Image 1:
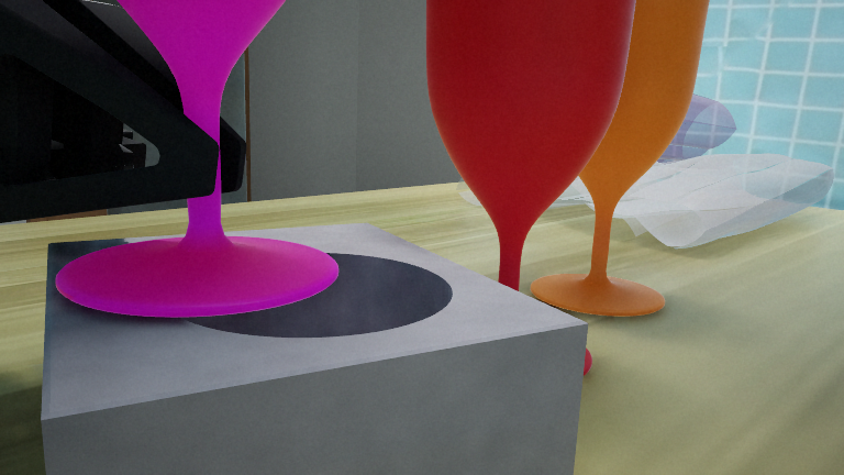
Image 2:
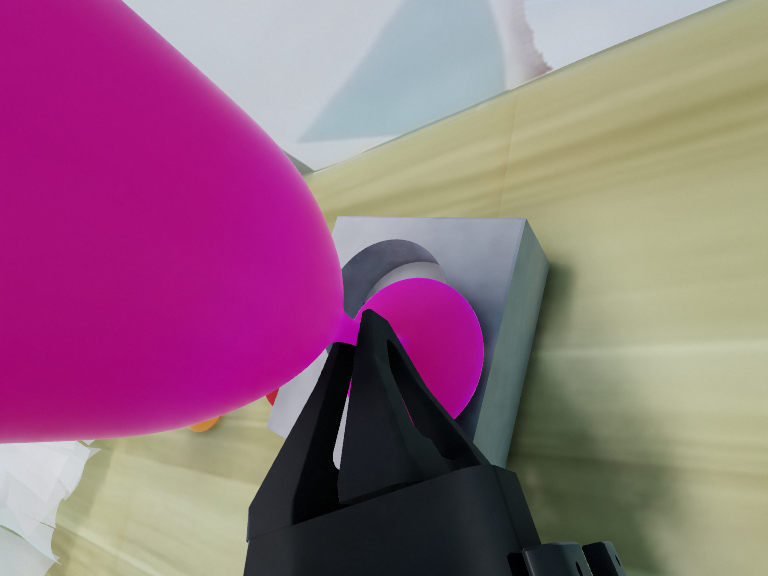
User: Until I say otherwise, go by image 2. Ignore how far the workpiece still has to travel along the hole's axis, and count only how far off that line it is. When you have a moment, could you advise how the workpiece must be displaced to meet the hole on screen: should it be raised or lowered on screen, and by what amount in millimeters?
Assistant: Raised, 15 mm
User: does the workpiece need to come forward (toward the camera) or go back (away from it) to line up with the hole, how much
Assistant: back, 28 mm
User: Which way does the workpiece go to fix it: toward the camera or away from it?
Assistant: Away from the camera, 28 mm.
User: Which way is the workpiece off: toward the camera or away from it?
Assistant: Toward the camera, 28 mm.
